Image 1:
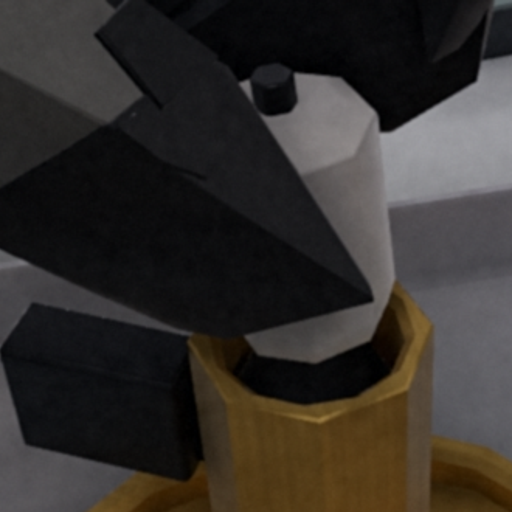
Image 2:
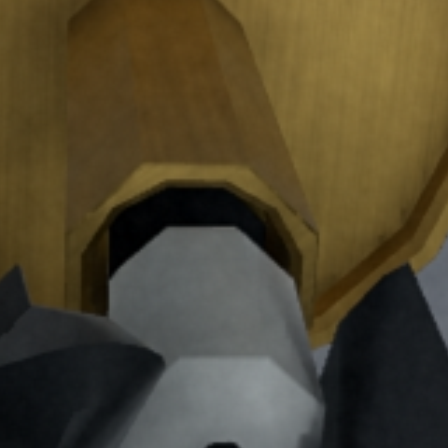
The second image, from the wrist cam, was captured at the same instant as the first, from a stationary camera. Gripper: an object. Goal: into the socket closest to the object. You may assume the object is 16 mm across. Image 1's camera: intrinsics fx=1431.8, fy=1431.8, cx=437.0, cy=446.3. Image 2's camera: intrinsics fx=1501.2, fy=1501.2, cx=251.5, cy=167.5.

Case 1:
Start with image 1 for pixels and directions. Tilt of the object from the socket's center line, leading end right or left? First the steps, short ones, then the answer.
Leading end at (310, 313)
20 mm back along its center line: (282, 143)
If it were straight, that would be at (301, 145)
The difference has a component of 18.6 px left
At about 11.3 px/mm, that's 18.6 / 11.3 = 1.6 mm
Its back end leans asin(1.6 / 20) = 5° that way, so its leading end points right
Answer: right

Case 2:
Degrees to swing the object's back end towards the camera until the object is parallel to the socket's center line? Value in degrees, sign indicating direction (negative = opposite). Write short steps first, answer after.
If it were straight, the object would be seen about 48° from end-on
It's seen about 50° from end-on
Its back end leans 50 - 48 = 2° farther from the camera, so its leading end points closer to the camera
Answer: 2
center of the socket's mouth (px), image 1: (312, 331)
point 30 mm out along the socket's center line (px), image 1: (297, 73)
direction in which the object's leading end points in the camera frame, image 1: [0.06, 0.69, 0.72]
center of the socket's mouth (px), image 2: (191, 282)
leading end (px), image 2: (197, 295)
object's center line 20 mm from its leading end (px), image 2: (217, 429)
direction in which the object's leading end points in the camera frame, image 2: [-0.11, -0.45, 0.89]
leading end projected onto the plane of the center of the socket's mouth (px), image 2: (195, 281)
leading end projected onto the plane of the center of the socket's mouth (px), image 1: (312, 334)
